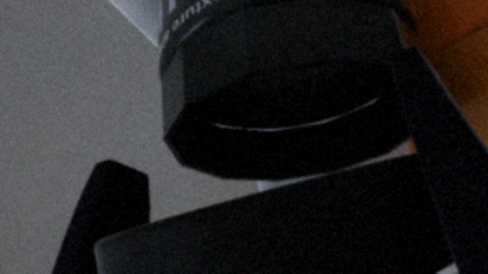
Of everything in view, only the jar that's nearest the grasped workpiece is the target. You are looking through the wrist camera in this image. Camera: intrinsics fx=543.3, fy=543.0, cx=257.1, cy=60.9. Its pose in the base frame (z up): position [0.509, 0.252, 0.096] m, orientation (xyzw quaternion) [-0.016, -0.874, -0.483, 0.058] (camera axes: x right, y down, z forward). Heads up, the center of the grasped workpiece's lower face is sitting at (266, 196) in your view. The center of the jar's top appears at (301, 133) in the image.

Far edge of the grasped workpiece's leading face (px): (267, 200)
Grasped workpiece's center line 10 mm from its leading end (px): (278, 243)
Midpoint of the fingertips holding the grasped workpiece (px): (255, 132)
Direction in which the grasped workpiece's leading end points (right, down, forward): [-0.25, -0.93, 0.26]
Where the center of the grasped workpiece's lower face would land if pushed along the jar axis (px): (257, 128)
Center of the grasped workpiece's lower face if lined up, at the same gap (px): (312, 199)

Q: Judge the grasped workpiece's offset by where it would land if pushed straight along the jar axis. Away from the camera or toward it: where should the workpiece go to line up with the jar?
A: Away from it

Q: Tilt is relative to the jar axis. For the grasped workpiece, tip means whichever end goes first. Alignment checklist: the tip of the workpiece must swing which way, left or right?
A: right

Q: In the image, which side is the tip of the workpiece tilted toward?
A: Left

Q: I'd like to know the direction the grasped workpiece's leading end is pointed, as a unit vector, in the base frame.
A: [0.15, -0.27, -0.95]

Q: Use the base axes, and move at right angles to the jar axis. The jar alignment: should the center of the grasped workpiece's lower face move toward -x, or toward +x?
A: -x

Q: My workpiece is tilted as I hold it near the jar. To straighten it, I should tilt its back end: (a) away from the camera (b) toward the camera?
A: b
